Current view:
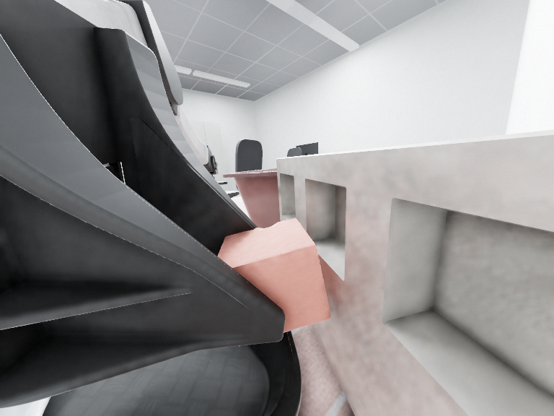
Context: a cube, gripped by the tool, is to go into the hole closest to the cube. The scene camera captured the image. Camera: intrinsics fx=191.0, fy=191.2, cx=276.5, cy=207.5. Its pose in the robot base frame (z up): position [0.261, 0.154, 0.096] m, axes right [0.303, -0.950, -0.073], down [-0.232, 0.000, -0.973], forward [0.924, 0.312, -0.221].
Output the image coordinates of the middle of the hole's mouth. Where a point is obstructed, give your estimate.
[321, 221]

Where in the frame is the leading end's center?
[311, 260]

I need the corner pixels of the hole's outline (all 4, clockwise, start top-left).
[304, 178], [346, 187], [344, 282], [306, 241]

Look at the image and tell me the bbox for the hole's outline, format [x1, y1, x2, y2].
[304, 178, 346, 282]

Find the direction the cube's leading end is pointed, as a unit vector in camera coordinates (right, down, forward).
[0.97, -0.26, 0.05]

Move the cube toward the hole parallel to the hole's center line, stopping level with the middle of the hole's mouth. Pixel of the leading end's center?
[321, 258]

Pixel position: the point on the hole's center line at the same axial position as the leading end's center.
[311, 223]

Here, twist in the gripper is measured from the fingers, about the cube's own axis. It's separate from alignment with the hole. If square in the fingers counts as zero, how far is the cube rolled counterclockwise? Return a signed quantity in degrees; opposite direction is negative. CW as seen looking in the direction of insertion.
5

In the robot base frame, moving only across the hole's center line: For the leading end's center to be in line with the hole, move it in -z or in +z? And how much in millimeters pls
17.2 mm +z

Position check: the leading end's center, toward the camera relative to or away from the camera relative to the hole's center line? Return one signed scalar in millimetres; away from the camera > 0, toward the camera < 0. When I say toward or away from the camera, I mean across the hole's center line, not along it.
7.9

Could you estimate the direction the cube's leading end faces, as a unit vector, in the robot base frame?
[0.40, -0.90, 0.17]

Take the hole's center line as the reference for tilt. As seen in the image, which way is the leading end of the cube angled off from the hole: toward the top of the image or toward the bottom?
top

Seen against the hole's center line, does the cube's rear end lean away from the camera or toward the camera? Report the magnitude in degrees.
10 degrees away

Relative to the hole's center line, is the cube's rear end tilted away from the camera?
yes

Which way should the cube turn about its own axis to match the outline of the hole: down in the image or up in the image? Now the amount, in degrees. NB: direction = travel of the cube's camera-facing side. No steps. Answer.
1 degree down

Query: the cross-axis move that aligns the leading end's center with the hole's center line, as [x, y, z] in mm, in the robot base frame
[-0.7, -0.4, 17.2]
